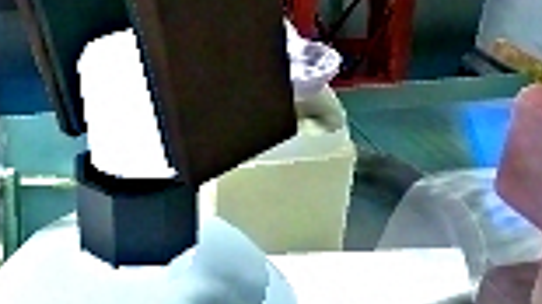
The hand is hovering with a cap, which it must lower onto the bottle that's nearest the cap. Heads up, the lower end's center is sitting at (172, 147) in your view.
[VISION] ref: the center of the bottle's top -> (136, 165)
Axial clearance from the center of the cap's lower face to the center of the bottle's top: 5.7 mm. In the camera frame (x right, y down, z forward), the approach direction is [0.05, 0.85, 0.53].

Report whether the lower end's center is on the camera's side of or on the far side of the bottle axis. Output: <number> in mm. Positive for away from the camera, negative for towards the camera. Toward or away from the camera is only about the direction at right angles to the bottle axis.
-4.1
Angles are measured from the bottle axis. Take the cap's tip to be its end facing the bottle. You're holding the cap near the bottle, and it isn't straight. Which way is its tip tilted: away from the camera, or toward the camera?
toward
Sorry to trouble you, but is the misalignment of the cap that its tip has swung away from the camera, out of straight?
No
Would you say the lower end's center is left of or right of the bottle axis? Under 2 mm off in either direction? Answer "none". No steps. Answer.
Right
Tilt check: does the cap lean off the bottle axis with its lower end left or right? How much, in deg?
6.9 degrees right
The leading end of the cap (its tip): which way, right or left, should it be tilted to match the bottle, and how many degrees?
Left, 6.9°
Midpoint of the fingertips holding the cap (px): (165, 121)
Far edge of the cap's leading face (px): (172, 123)
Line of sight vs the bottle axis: 60.3 degrees
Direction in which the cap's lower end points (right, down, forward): [0.16, 0.92, 0.36]
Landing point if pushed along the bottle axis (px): (172, 176)
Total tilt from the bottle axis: 12.4 degrees
